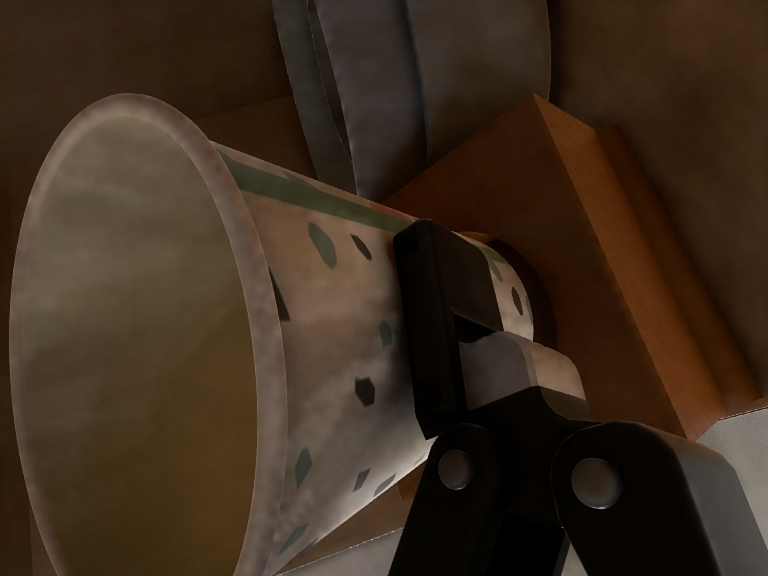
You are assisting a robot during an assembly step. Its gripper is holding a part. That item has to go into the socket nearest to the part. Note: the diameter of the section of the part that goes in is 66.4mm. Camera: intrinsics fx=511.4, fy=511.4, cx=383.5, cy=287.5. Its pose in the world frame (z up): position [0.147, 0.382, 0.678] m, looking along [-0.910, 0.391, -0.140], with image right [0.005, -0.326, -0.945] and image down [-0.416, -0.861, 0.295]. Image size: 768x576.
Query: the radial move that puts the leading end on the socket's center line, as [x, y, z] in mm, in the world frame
[-0.8, -3.4, 0.5]
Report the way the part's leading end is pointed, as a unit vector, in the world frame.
[-0.71, 0.12, -0.70]
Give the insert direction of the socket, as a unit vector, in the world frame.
[-0.66, 0.06, -0.75]
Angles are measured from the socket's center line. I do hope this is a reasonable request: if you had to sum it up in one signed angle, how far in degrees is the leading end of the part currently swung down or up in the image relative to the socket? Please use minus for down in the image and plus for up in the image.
+2°
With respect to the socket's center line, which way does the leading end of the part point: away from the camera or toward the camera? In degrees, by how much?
away, 5 deg
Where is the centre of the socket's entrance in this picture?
[458, 335]
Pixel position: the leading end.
[448, 325]
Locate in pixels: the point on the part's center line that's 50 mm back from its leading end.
[348, 339]
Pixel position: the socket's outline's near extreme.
[557, 326]
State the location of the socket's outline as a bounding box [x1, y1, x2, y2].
[383, 231, 556, 440]
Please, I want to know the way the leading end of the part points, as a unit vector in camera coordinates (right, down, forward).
[0.62, -0.02, 0.79]
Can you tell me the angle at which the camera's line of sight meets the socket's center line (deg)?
35 deg
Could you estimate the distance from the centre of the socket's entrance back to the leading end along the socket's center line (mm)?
5 mm
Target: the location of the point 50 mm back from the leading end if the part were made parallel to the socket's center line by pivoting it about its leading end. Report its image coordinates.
[336, 335]
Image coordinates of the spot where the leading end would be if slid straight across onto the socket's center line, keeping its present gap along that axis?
[450, 336]
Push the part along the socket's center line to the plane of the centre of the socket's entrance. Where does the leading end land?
[456, 325]
